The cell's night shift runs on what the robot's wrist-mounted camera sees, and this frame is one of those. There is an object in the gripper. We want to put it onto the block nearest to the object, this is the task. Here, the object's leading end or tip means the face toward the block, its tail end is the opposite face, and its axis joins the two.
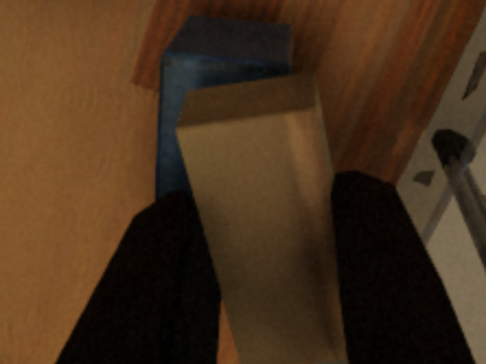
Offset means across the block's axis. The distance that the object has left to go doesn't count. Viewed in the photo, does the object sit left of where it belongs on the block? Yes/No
No
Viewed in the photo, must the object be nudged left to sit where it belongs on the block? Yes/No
Yes
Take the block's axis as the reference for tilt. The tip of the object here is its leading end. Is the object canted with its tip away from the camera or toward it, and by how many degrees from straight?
Tip toward the camera, 4°
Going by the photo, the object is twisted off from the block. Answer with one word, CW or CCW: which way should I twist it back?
CW
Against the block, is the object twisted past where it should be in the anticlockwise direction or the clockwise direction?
anticlockwise
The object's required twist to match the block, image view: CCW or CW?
CW
